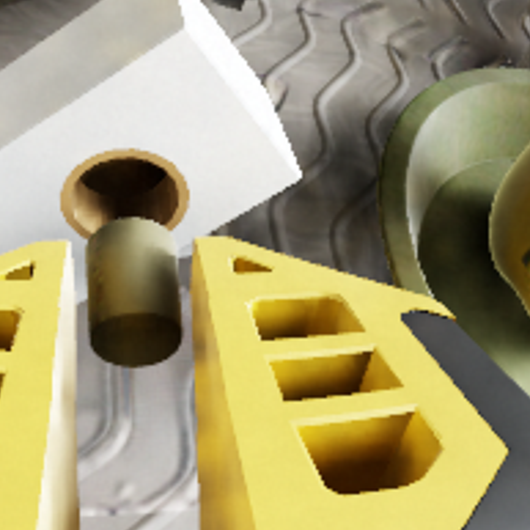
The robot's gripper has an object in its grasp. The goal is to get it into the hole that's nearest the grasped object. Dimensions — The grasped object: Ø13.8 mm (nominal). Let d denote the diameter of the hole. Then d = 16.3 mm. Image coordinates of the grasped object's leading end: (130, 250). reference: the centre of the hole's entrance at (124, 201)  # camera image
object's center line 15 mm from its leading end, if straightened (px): (136, 325)
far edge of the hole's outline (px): (127, 240)
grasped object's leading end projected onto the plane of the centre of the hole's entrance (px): (129, 232)

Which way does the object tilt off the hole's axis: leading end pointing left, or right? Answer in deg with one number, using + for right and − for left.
1

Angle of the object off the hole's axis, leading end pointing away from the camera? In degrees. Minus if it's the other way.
0
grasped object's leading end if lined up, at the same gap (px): (126, 219)
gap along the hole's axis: 0.42 cm
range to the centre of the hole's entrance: 10.6 cm

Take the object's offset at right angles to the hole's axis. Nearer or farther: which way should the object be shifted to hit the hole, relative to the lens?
Nearer
